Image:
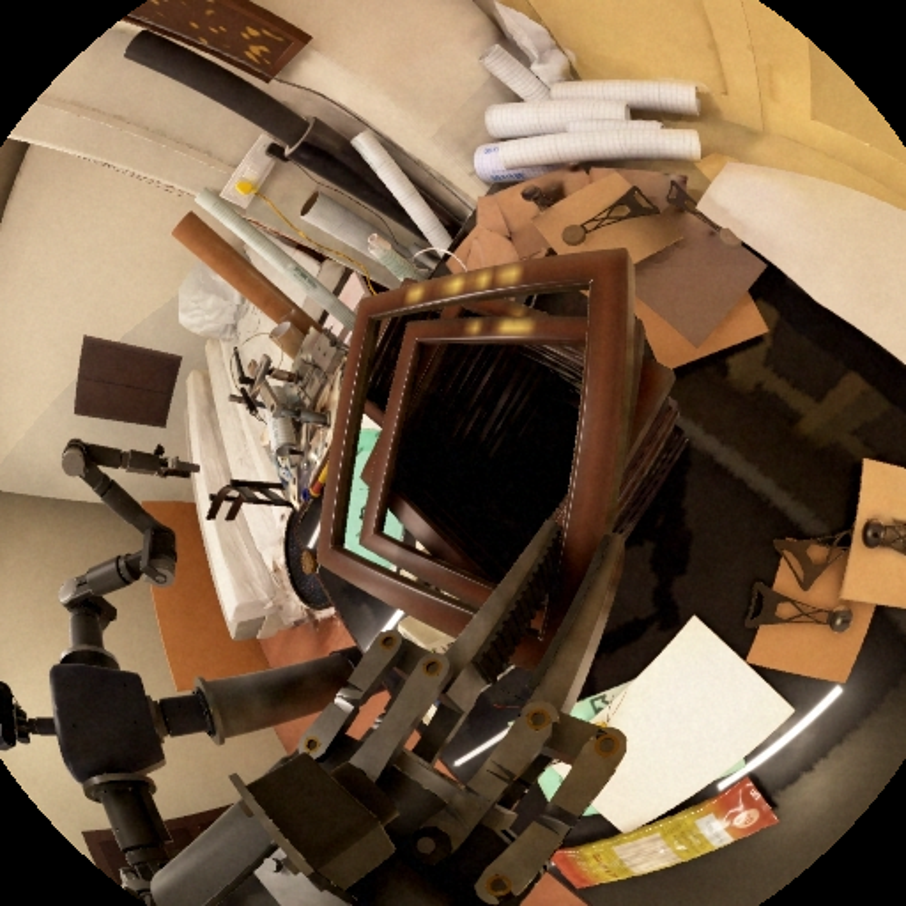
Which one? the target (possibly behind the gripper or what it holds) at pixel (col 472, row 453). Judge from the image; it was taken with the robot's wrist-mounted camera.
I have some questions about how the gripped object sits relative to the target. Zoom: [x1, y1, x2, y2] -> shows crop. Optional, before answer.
[270, 150, 830, 710]
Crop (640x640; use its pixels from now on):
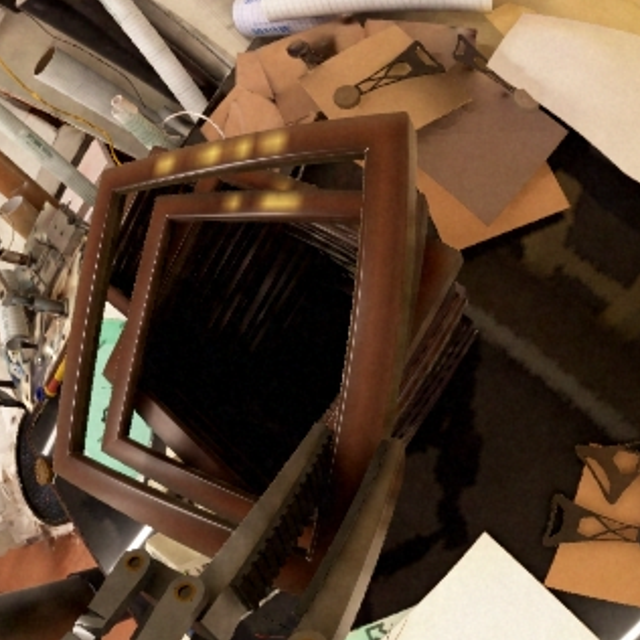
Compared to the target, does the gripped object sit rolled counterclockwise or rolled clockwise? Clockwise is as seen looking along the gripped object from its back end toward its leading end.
Counterclockwise
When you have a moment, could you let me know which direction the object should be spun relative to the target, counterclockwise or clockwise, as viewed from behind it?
Clockwise
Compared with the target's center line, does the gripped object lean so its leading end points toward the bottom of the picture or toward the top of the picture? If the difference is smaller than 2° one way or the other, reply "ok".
ok
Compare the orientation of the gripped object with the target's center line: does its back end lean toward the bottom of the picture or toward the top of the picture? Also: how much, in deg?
0.4° down
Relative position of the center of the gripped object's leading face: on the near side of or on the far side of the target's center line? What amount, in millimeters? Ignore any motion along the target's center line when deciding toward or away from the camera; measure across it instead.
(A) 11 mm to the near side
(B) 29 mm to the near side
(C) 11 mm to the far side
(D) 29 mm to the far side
A
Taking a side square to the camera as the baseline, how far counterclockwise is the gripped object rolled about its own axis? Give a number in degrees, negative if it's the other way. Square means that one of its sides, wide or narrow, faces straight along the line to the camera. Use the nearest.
4.5
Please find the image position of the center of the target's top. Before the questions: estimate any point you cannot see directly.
(231, 347)
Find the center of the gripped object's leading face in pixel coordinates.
(207, 335)
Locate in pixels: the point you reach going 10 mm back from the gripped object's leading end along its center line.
(192, 332)
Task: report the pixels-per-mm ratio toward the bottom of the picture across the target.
1.9
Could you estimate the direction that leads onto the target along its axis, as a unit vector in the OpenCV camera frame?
[0.60, 0.12, 0.79]
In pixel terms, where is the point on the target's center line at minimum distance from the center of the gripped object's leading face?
(187, 338)
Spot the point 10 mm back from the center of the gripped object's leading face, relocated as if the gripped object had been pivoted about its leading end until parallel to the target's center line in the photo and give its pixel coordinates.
(193, 331)
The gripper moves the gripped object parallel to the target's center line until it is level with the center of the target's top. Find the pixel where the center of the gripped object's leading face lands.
(249, 345)
